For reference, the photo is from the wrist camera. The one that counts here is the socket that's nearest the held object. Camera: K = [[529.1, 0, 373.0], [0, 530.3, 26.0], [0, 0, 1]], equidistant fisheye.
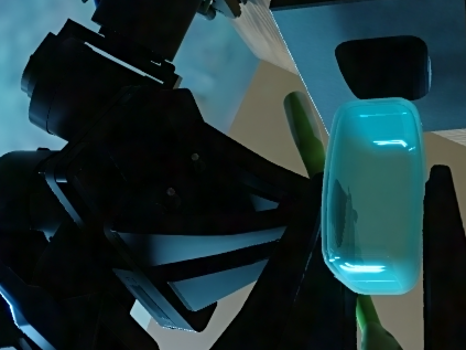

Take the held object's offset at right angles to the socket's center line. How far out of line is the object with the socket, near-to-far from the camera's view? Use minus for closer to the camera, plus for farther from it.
+3.7 mm
